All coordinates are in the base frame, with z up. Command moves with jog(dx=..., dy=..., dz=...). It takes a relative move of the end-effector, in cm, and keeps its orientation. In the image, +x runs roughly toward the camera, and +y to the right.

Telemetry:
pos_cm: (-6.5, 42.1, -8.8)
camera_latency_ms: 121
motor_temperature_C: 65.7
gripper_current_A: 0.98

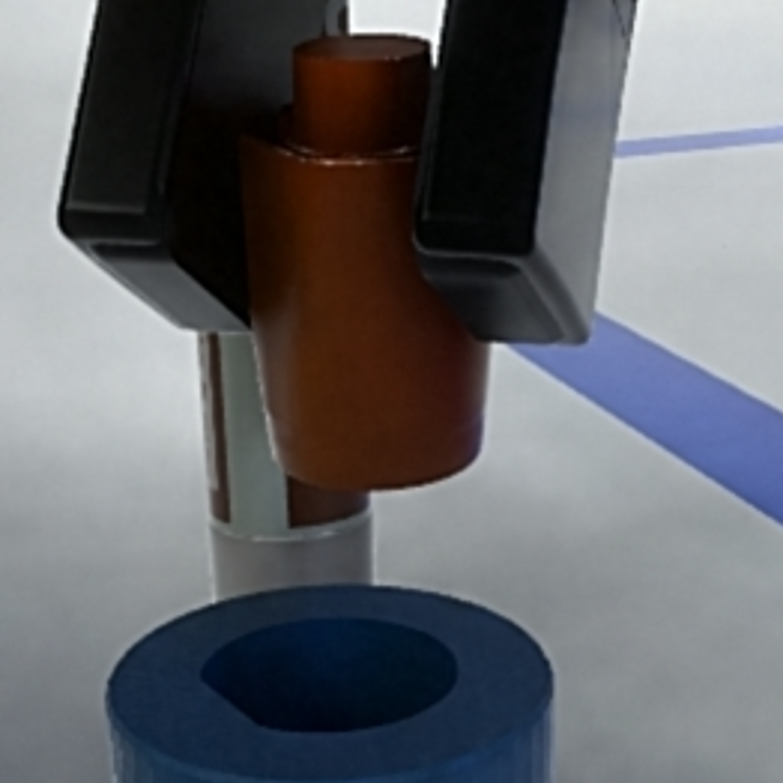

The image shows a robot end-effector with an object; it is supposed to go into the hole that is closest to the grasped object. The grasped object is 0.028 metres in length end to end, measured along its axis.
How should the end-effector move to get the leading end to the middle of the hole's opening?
jog(dx=0.0, dy=-0.4, dz=-1.7)
